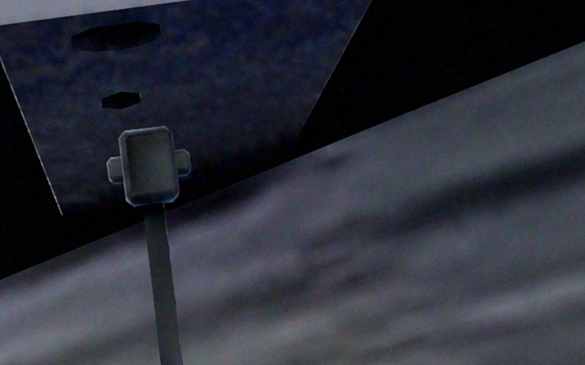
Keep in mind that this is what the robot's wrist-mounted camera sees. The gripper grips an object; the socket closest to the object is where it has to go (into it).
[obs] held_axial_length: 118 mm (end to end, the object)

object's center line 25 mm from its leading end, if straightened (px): x=176, y=316
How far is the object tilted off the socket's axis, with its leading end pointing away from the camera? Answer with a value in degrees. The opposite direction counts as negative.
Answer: -8
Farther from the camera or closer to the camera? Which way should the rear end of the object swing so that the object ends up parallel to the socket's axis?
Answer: closer
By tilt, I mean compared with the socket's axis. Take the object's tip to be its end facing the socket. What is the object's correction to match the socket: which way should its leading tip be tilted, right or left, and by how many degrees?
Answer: Left, 5 degrees
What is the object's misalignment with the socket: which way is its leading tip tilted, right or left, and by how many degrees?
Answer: Right, 5 degrees
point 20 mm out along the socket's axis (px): x=139, y=174
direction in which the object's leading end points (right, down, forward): [-0.07, -0.99, 0.11]
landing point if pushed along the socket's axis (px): x=128, y=33
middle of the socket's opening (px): x=116, y=37
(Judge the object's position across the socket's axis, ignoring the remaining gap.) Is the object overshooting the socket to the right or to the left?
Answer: right
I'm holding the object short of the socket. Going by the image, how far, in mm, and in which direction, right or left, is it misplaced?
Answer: 1.7 mm, right
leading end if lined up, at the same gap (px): x=132, y=134
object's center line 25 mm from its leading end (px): x=158, y=319
